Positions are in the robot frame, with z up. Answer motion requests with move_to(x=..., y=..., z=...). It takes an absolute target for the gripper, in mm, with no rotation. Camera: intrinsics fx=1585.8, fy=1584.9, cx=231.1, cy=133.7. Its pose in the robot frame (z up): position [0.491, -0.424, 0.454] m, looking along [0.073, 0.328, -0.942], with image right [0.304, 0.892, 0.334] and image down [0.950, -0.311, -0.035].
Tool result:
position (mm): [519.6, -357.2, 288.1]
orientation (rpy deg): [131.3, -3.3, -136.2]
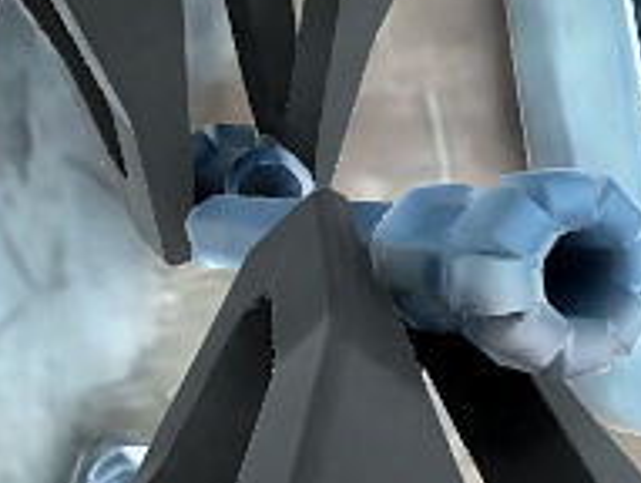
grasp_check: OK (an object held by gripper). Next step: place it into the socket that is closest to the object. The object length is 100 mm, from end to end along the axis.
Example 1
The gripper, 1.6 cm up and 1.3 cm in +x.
move_to(x=532.6, y=-357.2, z=304.1)

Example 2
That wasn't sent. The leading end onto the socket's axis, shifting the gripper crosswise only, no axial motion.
move_to(x=518.8, y=-346.4, z=288.1)

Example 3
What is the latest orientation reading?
[131.3, -3.3, -136.2]
